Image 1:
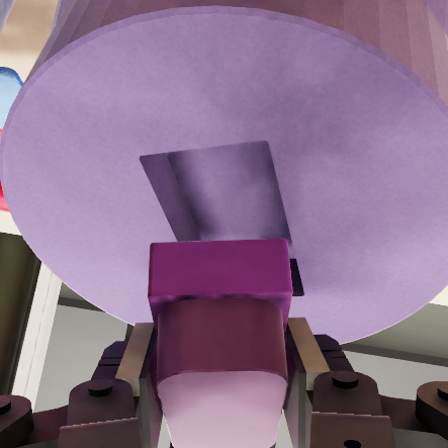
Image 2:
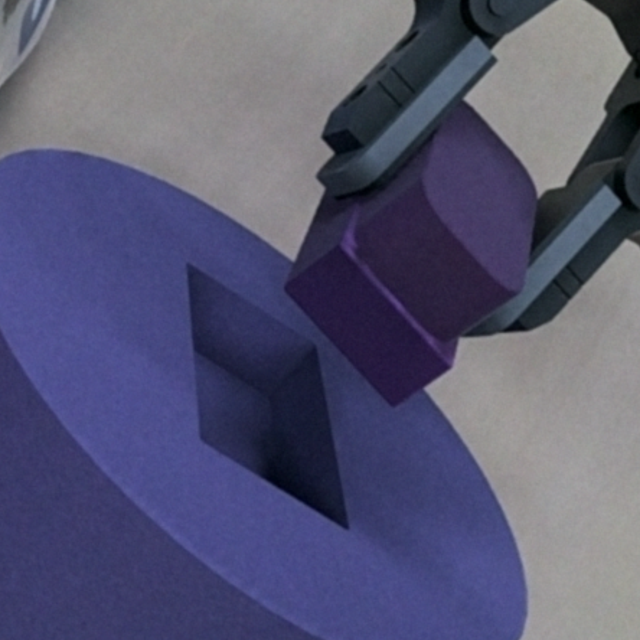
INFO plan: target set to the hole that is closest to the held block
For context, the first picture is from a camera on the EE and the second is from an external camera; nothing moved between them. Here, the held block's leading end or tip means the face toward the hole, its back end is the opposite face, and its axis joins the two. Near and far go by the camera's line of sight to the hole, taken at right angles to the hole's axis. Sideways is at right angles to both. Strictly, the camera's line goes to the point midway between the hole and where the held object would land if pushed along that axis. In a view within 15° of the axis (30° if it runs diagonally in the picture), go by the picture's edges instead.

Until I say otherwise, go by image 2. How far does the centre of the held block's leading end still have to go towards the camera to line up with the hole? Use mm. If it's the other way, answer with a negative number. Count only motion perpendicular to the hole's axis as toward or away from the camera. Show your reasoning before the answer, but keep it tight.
Image 2: leading end at [361, 279], hole at [263, 388]
Image 1: leading end at [219, 306], hole at [230, 233]
Let g be the gap along the axis, d the offset away from image 2's camera, and s the offset to the right in image 2
s ≈ 0.0 mm
In image 2 it looks 29.3 mm out along the axis: 0.92 g + 0.4 d = 29.3
In image 1 it looks 20.0 mm out along the axis: 0.75 g - 0.66 d + 0.06 s = 20.0
Solving: g = 30.1 mm, d = 3.9 mm
So: 3.9
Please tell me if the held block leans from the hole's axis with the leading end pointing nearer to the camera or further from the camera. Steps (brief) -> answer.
If it were straight, the held block would be seen about 71° from end-on
It's seen about 68° from end-on
Its back end leans 71 - 68 = 3° nearer to the camera, so its leading end points further from the camera
So: further
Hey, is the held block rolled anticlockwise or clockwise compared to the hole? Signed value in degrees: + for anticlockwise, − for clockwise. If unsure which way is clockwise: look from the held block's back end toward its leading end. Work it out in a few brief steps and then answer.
Across its leading end, its midline runs from [308, 222] to [413, 336]
Matched to the hole, that would run from [307, 232] to [414, 325]
So it's rolled about 14° clockwise
So: -14
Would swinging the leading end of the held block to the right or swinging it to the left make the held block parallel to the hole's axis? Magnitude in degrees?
right, 10 deg
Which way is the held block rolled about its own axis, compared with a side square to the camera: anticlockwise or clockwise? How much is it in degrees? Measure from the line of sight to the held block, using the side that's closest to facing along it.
anticlockwise, 14 deg
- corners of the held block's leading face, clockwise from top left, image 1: [149, 240], [287, 236], [270, 353], [170, 356]
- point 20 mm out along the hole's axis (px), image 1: [222, 284]
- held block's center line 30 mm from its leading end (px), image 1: [222, 411]
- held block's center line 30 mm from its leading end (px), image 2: [476, 193]
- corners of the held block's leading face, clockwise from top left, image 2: [333, 165], [430, 271], [393, 411], [279, 289]
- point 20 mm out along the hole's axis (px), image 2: [324, 320]
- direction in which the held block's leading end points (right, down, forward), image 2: [-0.71, 0.57, 0.42]
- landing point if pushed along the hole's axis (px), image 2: [267, 382]
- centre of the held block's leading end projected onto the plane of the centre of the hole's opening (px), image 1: [232, 225]
